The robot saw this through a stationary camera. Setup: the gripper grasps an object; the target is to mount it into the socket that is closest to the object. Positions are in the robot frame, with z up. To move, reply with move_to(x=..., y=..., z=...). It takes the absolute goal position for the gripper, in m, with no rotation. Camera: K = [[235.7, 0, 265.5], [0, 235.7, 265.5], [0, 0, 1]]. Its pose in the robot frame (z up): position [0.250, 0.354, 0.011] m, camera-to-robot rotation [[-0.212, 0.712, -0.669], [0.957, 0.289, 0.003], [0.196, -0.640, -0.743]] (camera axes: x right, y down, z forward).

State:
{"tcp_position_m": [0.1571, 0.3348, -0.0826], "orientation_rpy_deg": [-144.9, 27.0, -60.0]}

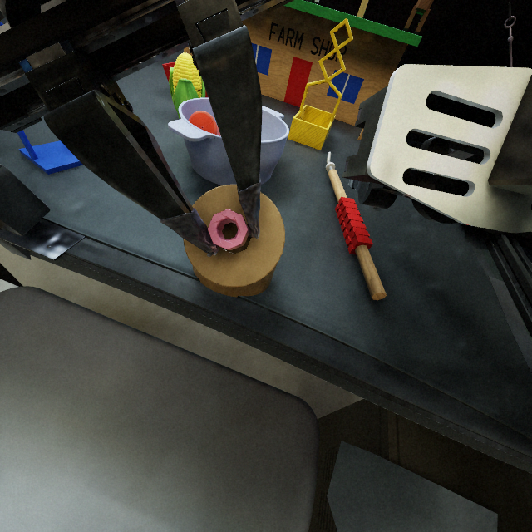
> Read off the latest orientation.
[-144.9, 27.0, -60.0]
